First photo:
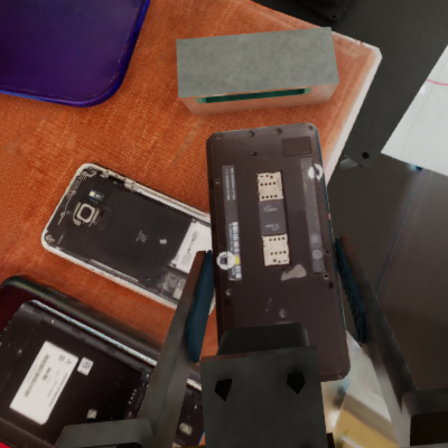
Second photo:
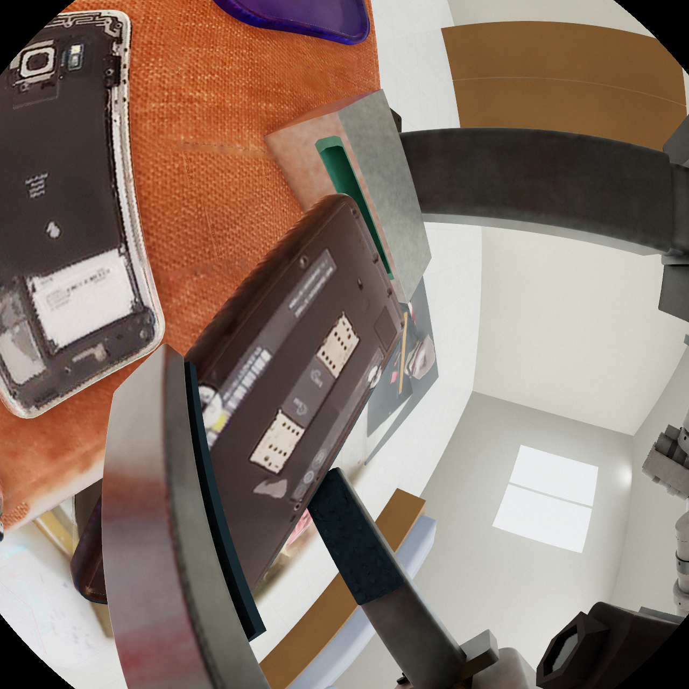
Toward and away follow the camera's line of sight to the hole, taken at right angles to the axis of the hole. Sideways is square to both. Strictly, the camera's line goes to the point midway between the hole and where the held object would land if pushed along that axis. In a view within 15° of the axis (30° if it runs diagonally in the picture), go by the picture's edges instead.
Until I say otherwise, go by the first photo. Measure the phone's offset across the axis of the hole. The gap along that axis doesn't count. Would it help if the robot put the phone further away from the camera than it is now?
Yes
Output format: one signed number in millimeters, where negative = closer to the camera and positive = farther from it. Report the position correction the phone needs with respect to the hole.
23.6
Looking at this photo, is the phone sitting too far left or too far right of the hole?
It's sitting too far right.
